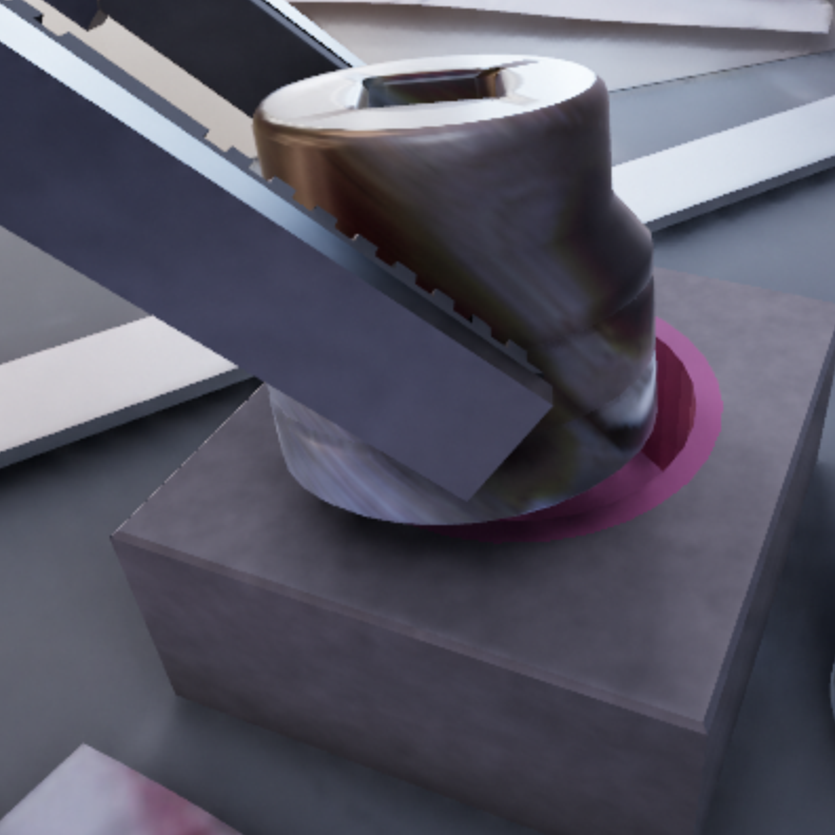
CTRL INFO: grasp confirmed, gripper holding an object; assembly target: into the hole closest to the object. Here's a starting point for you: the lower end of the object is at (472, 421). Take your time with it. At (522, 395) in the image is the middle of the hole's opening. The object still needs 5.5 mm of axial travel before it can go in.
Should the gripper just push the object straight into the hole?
No. Swing the object's top 2° right and 11° towards the camera, pivoting on its lower end. Move the object 6.3 mm right and 10.9 mm away from the camera. Then slide it straight in.
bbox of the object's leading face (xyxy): [285, 341, 656, 530]
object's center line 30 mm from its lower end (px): (440, 167)
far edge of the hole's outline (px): (513, 299)
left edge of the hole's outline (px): (346, 406)
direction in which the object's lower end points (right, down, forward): [0.06, 0.87, 0.49]
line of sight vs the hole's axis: 51°
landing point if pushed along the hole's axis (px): (475, 456)
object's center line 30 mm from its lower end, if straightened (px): (451, 187)
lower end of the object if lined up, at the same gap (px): (520, 361)
